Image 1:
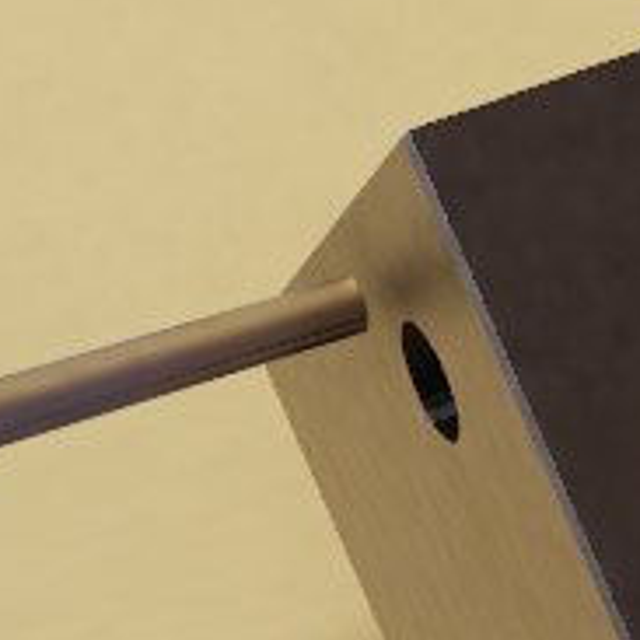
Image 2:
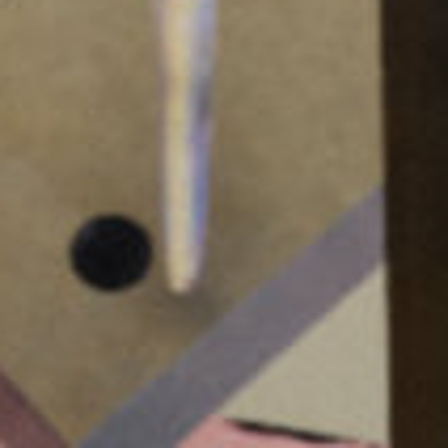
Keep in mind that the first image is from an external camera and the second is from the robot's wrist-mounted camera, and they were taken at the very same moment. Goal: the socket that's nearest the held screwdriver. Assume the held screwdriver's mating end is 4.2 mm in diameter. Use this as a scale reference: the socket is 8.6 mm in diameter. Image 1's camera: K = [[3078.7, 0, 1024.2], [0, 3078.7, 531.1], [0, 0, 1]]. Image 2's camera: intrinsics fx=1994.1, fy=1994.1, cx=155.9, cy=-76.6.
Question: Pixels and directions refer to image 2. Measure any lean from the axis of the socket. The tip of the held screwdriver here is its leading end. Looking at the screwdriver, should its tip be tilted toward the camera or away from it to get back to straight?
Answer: toward
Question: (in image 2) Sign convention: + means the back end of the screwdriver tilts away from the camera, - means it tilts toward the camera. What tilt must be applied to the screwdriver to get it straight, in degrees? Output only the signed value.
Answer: +5
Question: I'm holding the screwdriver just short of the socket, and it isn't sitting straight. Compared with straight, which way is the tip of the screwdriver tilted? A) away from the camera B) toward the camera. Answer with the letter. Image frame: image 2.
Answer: A
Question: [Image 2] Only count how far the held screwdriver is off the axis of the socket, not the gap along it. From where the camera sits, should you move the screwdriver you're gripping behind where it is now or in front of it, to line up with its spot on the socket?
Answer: Behind
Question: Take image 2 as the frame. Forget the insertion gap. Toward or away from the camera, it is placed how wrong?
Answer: Too much toward the camera
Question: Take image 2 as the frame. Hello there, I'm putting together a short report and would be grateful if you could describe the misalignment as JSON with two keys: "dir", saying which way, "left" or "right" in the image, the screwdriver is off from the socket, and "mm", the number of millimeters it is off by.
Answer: {"dir": "right", "mm": 7.3}
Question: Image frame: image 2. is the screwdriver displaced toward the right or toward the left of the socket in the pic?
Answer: toward the right
